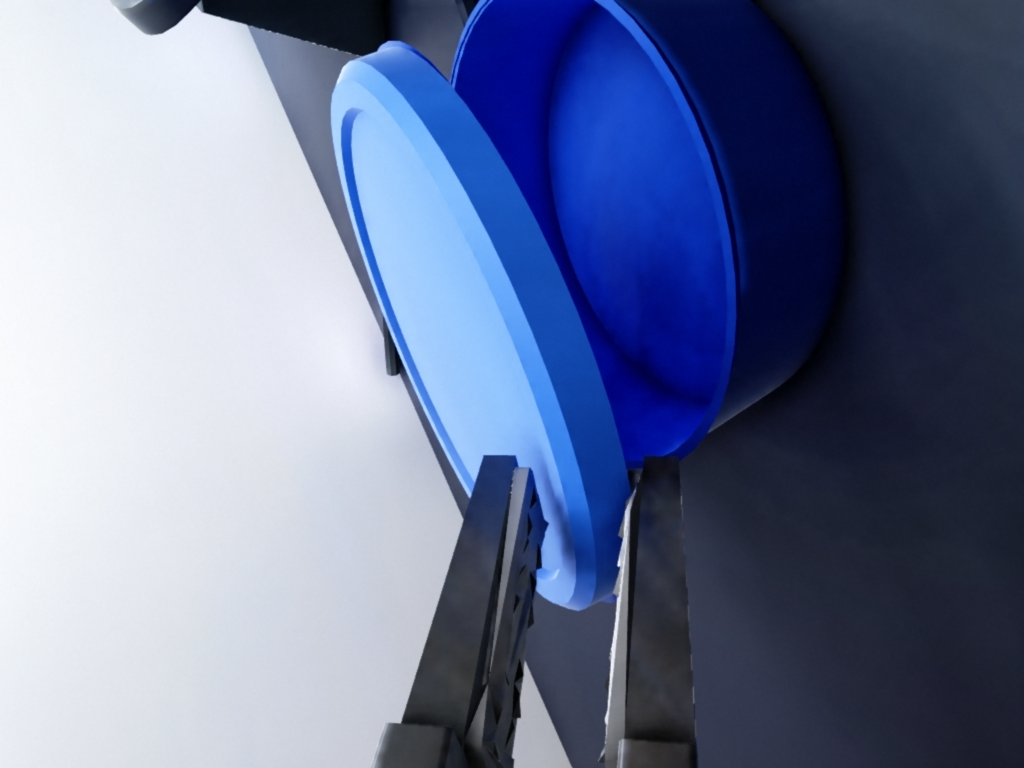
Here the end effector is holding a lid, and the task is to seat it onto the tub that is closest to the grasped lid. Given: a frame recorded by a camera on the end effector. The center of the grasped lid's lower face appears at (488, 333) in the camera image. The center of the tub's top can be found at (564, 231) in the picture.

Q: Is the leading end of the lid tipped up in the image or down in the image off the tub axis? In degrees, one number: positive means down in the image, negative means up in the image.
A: -4
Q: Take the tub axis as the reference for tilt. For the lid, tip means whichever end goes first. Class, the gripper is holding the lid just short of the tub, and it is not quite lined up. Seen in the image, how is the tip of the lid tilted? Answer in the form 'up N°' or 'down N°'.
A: up 4°
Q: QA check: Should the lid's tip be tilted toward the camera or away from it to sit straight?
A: The tip should be tilted 10° away from the camera.
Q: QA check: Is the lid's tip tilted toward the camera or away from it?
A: The tip is tilted 10° toward the camera.
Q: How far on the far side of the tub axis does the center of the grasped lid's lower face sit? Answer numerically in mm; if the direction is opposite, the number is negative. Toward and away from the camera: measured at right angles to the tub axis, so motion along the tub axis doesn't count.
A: -5.9
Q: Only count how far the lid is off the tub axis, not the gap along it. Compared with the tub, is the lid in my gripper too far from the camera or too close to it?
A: It's too close to the camera.
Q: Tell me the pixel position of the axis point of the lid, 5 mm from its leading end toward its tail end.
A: (461, 344)
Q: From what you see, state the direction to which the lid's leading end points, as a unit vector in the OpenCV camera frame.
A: [0.89, -0.38, 0.23]
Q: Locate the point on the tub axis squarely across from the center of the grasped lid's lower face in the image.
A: (451, 265)
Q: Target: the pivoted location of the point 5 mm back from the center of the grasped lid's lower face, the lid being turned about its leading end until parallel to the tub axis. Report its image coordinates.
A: (461, 342)
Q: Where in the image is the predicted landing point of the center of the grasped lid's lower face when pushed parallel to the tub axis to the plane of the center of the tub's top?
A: (601, 294)
